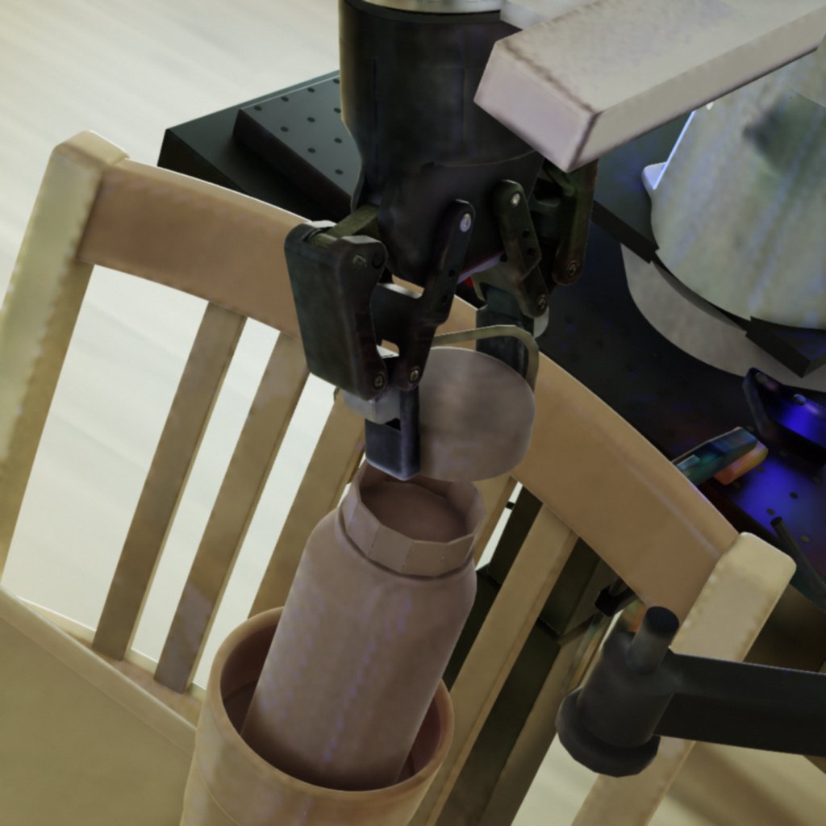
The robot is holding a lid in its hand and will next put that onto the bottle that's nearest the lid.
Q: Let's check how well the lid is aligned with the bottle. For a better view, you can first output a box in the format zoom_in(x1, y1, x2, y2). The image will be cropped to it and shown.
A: zoom_in(170, 180, 580, 590)
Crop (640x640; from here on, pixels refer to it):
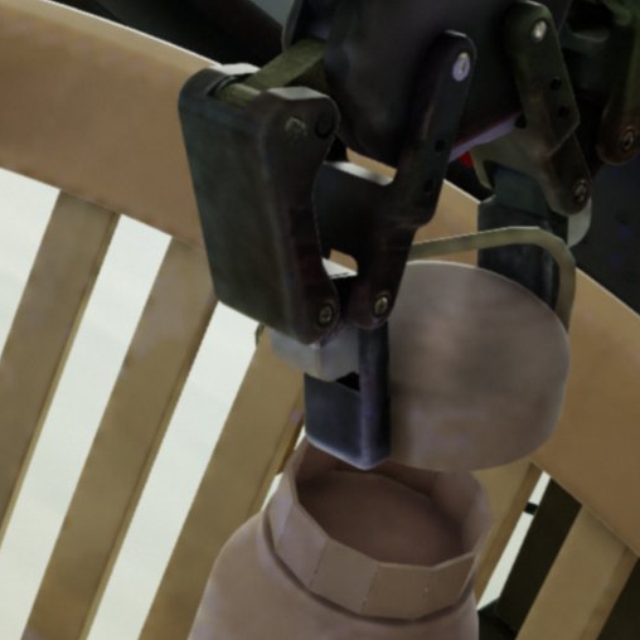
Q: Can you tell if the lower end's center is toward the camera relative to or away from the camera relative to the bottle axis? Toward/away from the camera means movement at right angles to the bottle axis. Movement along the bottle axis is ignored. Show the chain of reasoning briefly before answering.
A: Lower end at [437, 394], bottle at [390, 492]
Gap along the axis ≈ 36.9 mm
Pushed straight on, it lands at [394, 503]
Its miss has a component of 8.7 px toward the camera
Scale that way ≈ 2.67 px/mm
Offset = 8.7 / 2.67 = 3.3 mm
=> Toward
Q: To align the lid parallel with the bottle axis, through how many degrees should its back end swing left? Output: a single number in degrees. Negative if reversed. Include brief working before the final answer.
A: Lower end at [437, 394]
30 mm back along its center line: [453, 291]
If it were straight, that would be at [474, 299]
The difference has a component of 22.1 px left
At about 4.32 px/mm, that's 22.1 / 4.32 = 5.1 mm
Its back end leans asin(5.1 / 30) = 10° that way, so its lower end points right
=> -10
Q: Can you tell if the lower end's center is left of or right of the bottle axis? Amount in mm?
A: Right, 1.8 mm
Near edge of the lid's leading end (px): [408, 467]
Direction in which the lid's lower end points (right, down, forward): [-0.11, 0.79, 0.60]
